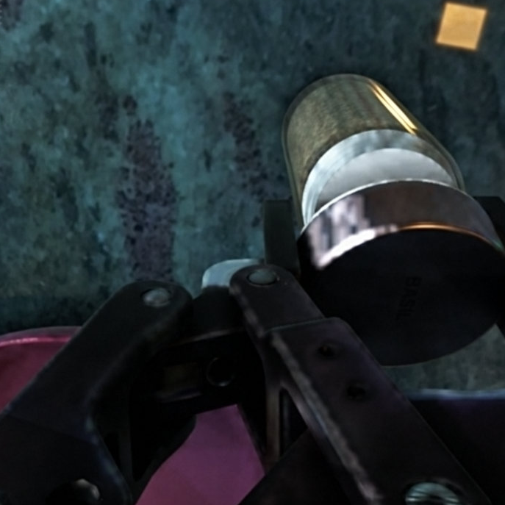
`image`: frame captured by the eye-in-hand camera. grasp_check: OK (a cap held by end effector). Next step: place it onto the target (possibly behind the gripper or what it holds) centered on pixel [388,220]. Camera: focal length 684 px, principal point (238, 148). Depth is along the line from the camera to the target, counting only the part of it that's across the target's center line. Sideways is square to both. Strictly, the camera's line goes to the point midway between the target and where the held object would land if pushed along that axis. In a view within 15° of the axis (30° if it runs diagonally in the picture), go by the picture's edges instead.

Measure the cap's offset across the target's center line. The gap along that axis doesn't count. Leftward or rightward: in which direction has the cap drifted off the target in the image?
Leftward
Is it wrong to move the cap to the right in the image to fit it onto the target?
No
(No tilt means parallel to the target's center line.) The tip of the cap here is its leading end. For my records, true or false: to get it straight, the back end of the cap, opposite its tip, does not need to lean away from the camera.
True
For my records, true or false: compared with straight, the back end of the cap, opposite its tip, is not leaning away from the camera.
False
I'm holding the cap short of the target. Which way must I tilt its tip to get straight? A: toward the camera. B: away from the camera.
B
